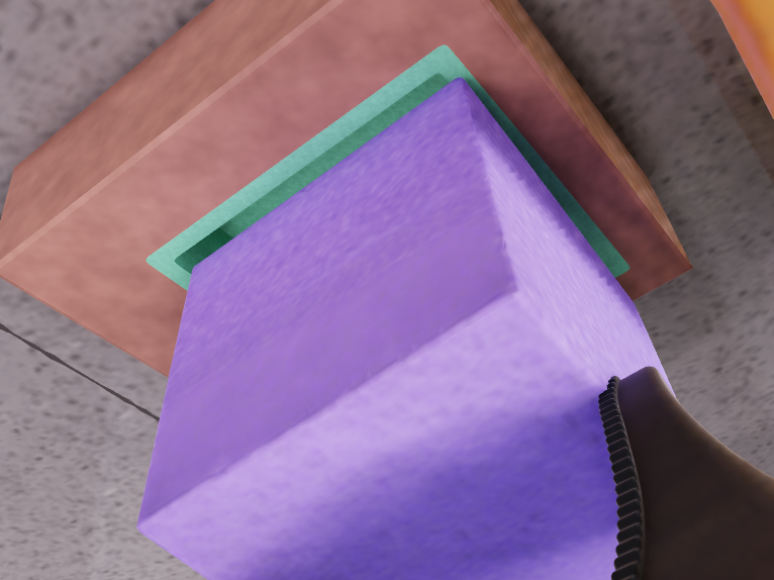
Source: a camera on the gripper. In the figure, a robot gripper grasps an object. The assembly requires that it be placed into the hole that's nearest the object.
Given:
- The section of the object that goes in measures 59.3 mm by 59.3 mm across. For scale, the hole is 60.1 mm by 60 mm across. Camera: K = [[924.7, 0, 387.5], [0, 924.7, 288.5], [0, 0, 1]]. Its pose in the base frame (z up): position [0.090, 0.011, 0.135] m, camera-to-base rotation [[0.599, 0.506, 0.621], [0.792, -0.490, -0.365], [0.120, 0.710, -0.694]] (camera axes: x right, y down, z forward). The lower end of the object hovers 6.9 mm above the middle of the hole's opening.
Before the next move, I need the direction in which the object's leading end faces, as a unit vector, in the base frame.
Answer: [0.18, -0.05, -0.98]
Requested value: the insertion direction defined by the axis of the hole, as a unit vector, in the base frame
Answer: [0.00, 0.00, -1.00]
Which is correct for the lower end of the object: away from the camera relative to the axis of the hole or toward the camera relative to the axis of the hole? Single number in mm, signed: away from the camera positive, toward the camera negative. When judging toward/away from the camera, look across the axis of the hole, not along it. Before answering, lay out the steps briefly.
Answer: Leading end at x=419, y=285, hole at x=399, y=264
Gap along the axis ≈ 6.9 mm
Pushed straight in, it lands at x=414, y=260
Its miss has a component of 1.5 px toward the camera
Scale that way ≈ 3.74 px/mm
Offset = 1.5 / 3.74 = 0.4 mm
So: -0.4
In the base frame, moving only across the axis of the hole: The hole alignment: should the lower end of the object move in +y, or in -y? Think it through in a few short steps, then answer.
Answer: Move right ≈ -2.9 mm, along [0.47, 0.88, 0.00]
Move away from the camera ≈ 0.4 mm, along [0.88, -0.47, 0.00]
y: -2.9 × 0.88 + 0.4 × -0.47 = -2.7 mm
So: -y
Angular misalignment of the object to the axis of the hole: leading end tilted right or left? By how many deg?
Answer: Right, 2°
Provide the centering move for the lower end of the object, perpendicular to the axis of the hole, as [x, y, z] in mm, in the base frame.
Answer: [-1.0, -2.8, 0.0]
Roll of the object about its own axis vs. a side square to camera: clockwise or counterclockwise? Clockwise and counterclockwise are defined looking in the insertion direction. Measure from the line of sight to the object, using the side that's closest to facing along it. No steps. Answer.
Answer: Counterclockwise
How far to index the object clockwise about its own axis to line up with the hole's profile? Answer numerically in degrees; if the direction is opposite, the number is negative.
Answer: -1
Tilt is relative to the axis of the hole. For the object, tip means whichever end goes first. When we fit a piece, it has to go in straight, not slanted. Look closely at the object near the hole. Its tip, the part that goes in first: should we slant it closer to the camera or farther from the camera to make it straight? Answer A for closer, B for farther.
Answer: A
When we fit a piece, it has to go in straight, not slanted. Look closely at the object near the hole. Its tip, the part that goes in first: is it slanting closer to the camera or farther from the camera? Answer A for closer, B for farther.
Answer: B
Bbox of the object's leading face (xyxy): [190, 72, 636, 447]
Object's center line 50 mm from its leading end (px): x=447, y=490
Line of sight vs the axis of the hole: 45°
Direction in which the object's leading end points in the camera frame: [-0.05, -0.58, 0.81]
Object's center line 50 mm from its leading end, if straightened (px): x=468, y=526
